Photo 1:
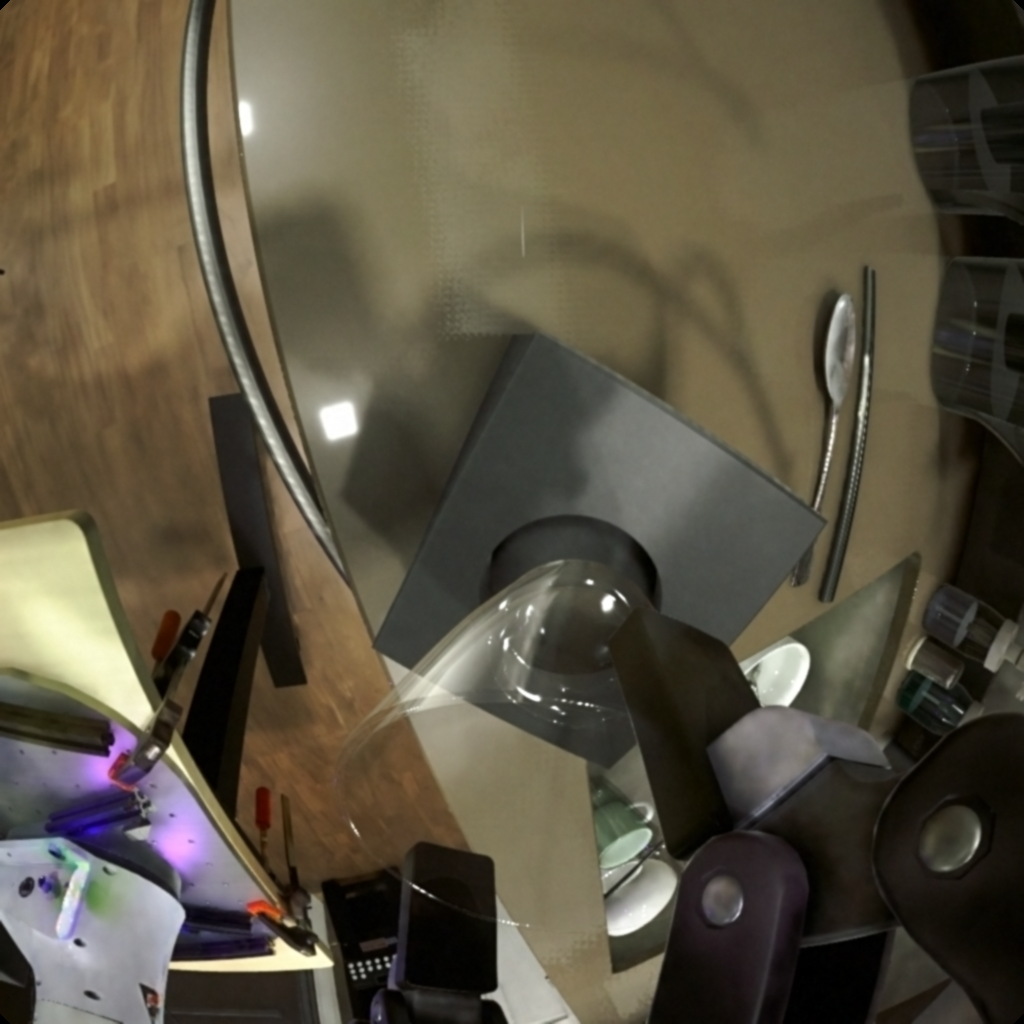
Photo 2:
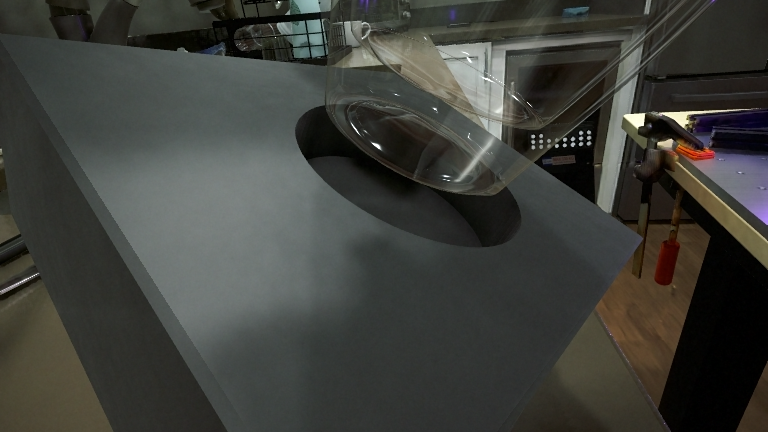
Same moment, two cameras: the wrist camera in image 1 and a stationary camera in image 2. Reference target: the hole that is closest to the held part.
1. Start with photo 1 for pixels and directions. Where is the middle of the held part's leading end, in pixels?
(574, 626)
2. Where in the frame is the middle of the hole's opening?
(569, 602)
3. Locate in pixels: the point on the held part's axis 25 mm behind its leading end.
(567, 679)
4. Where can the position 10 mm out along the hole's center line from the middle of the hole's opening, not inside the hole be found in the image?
(567, 619)
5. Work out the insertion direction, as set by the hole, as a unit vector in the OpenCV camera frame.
[0.17, -0.33, 0.93]
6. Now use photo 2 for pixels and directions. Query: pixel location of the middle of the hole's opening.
(413, 164)
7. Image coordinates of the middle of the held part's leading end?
(415, 141)
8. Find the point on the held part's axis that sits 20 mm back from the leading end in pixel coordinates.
(456, 60)
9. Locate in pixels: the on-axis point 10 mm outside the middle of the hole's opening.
(433, 125)
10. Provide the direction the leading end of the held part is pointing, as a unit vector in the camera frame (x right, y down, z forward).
[-0.39, 0.76, 0.52]
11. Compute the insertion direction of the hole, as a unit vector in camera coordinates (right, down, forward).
[-0.37, 0.76, 0.53]
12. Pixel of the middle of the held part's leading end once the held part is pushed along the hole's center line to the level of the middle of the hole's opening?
(411, 150)
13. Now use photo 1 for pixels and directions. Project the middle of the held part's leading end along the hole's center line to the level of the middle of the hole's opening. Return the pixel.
(575, 622)
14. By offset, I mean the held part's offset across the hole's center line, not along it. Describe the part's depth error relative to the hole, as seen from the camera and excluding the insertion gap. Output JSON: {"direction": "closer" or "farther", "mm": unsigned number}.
{"direction": "farther", "mm": 6.7}
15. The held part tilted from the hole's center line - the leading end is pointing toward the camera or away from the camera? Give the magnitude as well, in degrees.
0°
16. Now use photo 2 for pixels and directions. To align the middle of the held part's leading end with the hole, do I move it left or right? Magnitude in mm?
1.9 mm right
